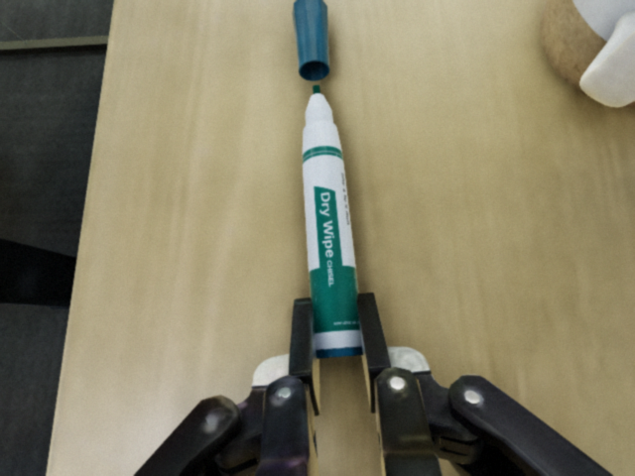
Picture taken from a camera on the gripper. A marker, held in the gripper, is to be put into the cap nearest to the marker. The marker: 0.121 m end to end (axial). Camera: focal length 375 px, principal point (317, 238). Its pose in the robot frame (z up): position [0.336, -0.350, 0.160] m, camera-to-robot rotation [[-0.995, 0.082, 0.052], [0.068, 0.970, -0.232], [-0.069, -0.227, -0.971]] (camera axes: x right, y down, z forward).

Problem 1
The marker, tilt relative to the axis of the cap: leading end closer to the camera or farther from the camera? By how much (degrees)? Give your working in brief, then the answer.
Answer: If it were straight, the marker would be seen about 54° from end-on
It's seen about 51° from end-on
Its tail end leans 54 - 51 = 3° closer to the camera, so its leading end points farther from the camera
Answer: farther, 3°
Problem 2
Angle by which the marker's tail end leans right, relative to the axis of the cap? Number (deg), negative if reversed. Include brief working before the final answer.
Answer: Leading end at (316, 85)
50 mm back along its center line: (324, 183)
If it were straight, that would be at (323, 185)
The difference has a component of 1.0 px right
At about 2.33 px/mm, that's 1.0 / 2.33 = 0.4 mm
Its tail end leans asin(0.4 / 50) = 0° that way
Answer: 0
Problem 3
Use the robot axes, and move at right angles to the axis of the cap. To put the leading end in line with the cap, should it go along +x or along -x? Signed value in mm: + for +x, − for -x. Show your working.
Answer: Move right ≈ -0.4 mm, along [-1.00, 0.00, -0.03]
Move farther from the camera ≈ -2.1 mm, along [0.03, 0.01, -1.00]
x: -0.4 × -1.0 + -2.1 × 0.03 = 0.3 mm
Answer: 0.3
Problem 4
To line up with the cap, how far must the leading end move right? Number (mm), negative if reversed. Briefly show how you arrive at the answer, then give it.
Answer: Leading end at (316, 85), cap at (314, 71)
Gap along the axis ≈ 6.2 mm
Pushed straight in, it lands at (315, 73)
Its miss has a component of 0.9 px right
Scale that way ≈ 2.15 px/mm
Offset = 0.9 / 2.15 = 0.4 mm
Answer: -0.4
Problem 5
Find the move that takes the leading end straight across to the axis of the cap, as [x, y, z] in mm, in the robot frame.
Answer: [0.4, 0.0, 2.1]
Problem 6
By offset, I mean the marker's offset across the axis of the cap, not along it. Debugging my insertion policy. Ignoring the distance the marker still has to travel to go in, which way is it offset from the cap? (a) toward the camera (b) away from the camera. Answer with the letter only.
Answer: b
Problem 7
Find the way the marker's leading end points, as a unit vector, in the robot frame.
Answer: [0.01, -1.00, -0.07]
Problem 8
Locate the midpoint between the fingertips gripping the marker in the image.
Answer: (335, 313)
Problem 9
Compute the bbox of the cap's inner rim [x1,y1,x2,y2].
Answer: [300, 61, 328, 80]
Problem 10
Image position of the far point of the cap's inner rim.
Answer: (314, 80)
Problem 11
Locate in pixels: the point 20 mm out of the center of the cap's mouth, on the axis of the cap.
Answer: (317, 109)
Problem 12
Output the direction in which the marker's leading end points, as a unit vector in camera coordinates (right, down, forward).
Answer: [-0.07, -0.95, 0.30]
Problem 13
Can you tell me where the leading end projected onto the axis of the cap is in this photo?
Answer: (315, 82)
